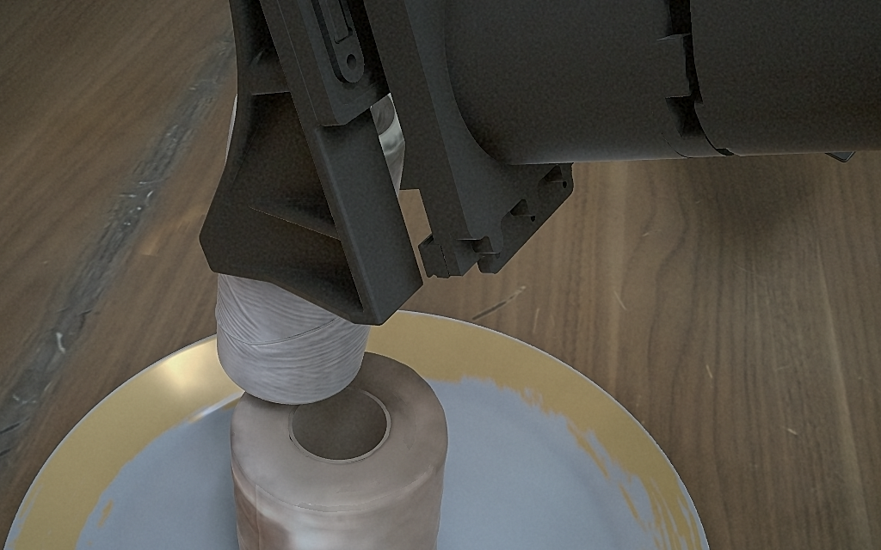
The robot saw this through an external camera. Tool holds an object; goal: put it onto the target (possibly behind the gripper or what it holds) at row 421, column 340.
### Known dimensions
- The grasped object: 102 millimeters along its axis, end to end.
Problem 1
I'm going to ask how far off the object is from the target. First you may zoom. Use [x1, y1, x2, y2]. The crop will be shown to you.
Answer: [50, 80, 520, 550]
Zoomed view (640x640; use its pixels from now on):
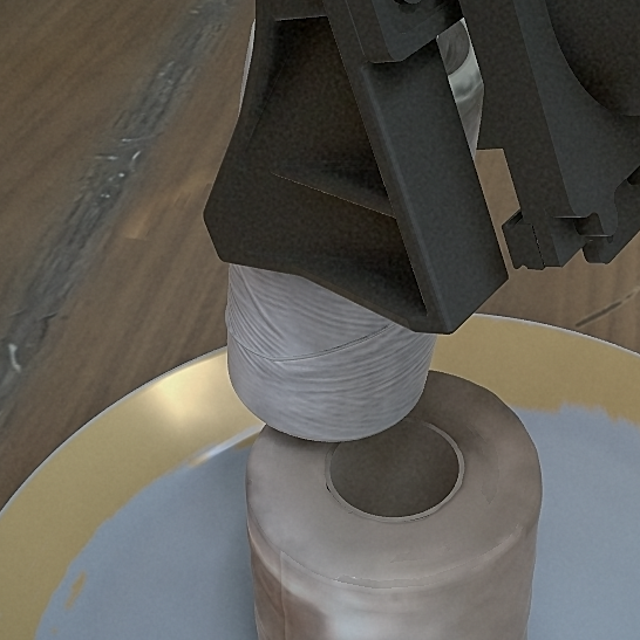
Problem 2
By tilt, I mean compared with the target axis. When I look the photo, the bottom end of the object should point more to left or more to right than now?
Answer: right
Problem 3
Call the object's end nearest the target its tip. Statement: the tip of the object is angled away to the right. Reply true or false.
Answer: false
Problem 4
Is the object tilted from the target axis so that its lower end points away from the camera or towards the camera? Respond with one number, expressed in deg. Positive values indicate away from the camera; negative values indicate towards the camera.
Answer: 1.5
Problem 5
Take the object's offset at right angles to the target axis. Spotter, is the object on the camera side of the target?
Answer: No
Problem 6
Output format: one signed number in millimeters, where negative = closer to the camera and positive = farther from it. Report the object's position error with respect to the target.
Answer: 25
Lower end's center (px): [326, 374]
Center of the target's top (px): [396, 465]
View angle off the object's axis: 44.3°
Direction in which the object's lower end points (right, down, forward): [-0.18, 0.74, 0.64]
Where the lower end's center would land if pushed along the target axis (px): [327, 393]
